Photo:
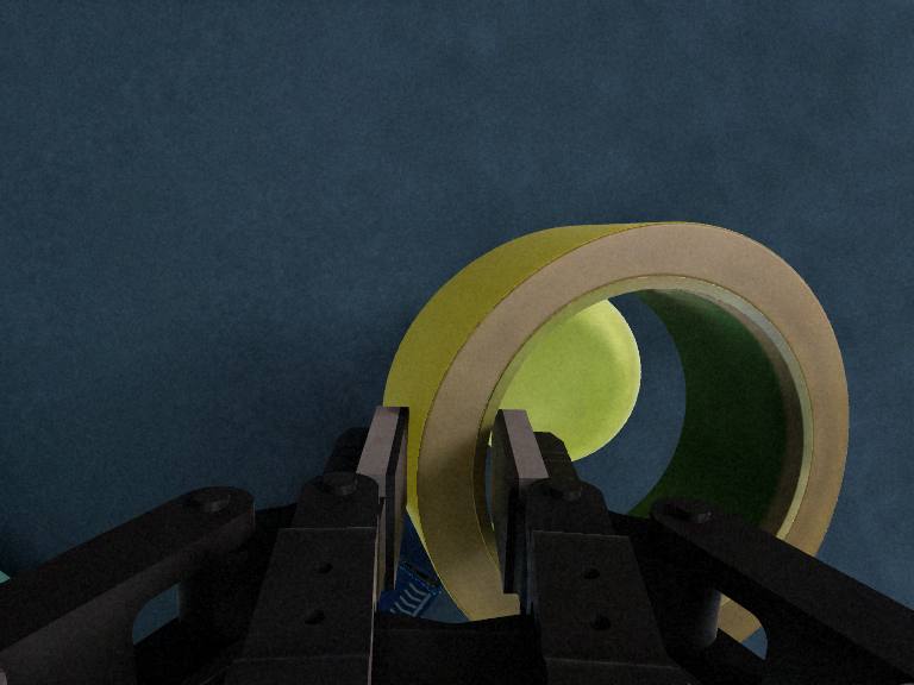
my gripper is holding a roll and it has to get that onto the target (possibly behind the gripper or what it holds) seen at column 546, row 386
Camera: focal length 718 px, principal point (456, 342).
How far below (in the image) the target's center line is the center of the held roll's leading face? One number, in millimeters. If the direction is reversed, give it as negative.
3.3

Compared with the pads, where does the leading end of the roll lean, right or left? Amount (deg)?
13° left

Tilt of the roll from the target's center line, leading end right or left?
left

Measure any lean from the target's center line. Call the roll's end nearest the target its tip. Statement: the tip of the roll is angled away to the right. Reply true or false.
false

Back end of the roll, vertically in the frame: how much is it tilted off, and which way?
2°, down

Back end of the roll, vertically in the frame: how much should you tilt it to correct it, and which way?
2°, up

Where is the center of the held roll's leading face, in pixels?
(566, 409)

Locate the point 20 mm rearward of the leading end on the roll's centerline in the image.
(596, 427)

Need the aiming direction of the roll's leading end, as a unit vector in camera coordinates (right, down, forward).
[-0.24, -0.14, 0.96]

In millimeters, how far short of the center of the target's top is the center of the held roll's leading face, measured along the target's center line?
Hard to tell from nearly end-on: roughly 0 to 23 mm. A look from the side would help.

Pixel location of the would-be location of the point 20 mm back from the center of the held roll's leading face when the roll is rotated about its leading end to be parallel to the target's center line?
(569, 424)

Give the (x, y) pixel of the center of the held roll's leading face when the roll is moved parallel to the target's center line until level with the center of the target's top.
(563, 397)
